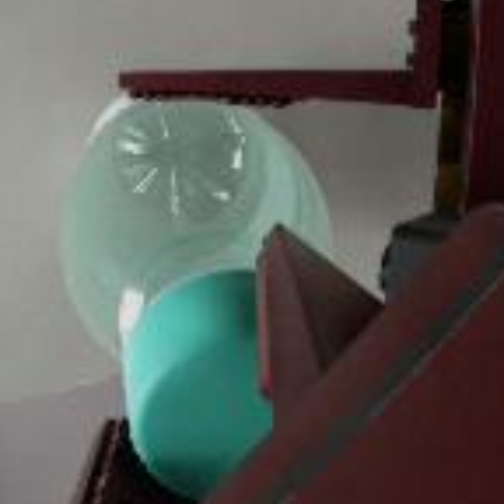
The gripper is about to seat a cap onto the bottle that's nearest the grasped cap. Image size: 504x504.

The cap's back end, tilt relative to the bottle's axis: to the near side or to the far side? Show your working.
If it were straight, the cap would be seen about 23° from end-on
It's seen about 34° from end-on
Its back end leans 34 - 23 = 11° to the far side, so its leading end points to the near side
Answer: Far side

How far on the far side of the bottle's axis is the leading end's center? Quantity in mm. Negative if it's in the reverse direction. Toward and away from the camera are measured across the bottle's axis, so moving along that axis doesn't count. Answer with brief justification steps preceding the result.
Leading end at [229, 360], bottle at [218, 323]
Gap along the axis ≈ 11.6 mm
Pushed straight on, it lands at [221, 334]
Its miss has a component of 11.3 px to the far side
Scale that way ≈ 5.45 px/mm
Offset = 11.3 / 5.45 = 2.1 mm
Answer: 2.1

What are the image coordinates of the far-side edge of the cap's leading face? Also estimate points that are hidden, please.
[251, 437]

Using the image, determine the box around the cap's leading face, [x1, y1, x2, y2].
[124, 267, 331, 442]

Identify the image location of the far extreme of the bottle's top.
[243, 408]

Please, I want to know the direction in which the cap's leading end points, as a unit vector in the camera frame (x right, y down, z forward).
[-0.12, -0.37, 0.92]

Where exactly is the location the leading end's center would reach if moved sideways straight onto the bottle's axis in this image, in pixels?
[225, 349]
